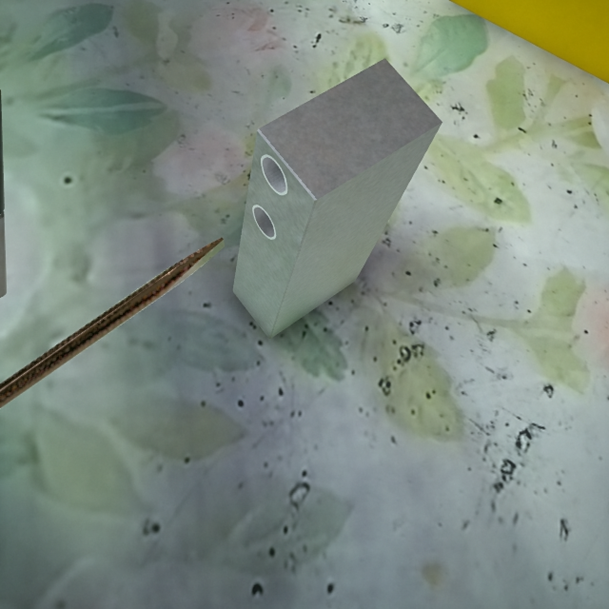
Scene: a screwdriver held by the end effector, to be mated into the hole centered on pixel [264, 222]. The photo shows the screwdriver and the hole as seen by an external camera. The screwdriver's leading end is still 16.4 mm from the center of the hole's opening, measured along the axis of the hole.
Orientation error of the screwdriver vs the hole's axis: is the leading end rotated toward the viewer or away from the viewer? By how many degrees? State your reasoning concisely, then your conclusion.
If it were straight, the screwdriver would be seen about 73° from end-on
It's seen about 79° from end-on
Its tail end leans 79 - 73 = 6° away from the viewer, so its leading end points toward the viewer
Final answer: 6° toward
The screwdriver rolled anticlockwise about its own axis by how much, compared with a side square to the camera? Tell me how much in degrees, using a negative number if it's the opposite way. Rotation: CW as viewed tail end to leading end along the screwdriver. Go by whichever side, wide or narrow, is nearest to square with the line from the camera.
20
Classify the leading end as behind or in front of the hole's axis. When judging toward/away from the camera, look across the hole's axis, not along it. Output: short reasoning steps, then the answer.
Leading end at (223, 241), hole at (264, 222)
Gap along the axis ≈ 16.4 mm
Pushed straight in, it lands at (271, 212)
Its miss has a component of 11.3 px toward the viewer
Scale that way ≈ 1.24 px/mm
Offset = 11.3 / 1.24 = 9.1 mm
Final answer: In front
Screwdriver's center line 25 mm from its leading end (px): (146, 294)
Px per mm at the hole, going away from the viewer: 1.2
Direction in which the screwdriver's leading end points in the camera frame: [0.78, -0.58, 0.22]
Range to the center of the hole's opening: 21.1 cm
